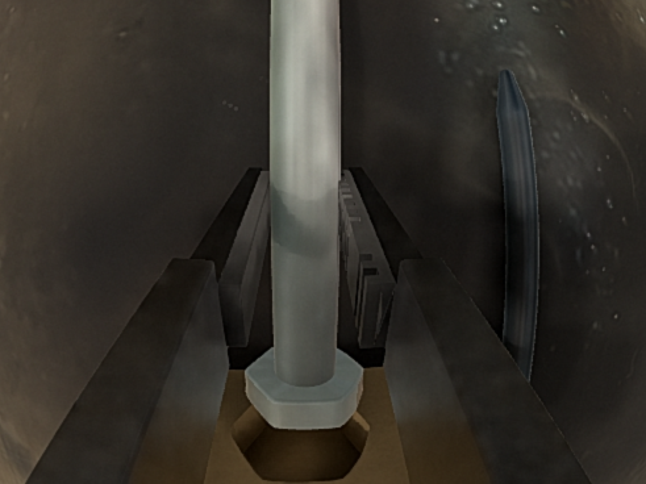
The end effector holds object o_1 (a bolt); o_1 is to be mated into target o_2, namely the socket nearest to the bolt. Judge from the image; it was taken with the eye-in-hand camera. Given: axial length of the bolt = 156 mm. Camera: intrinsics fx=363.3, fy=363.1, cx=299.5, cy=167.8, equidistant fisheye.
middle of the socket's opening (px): (300, 430)
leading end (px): (304, 399)
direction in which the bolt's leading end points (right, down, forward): [0.00, 1.00, 0.07]
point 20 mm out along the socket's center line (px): (298, 386)
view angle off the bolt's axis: 50°
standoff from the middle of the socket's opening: 3.7 mm
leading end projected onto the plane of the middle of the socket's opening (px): (304, 407)
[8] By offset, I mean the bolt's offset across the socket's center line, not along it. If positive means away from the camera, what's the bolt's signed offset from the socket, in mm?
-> +10.0 mm
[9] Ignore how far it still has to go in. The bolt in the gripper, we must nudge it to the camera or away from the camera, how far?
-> To the camera, 10.0 mm.
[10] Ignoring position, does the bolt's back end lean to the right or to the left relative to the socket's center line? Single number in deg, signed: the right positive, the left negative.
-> 1
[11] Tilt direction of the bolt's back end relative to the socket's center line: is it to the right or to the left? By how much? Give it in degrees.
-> right, 1°
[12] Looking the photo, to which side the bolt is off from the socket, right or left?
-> Right
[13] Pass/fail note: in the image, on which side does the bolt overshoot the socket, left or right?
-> Right
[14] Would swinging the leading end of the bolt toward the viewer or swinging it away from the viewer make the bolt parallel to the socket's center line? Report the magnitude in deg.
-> away, 6°
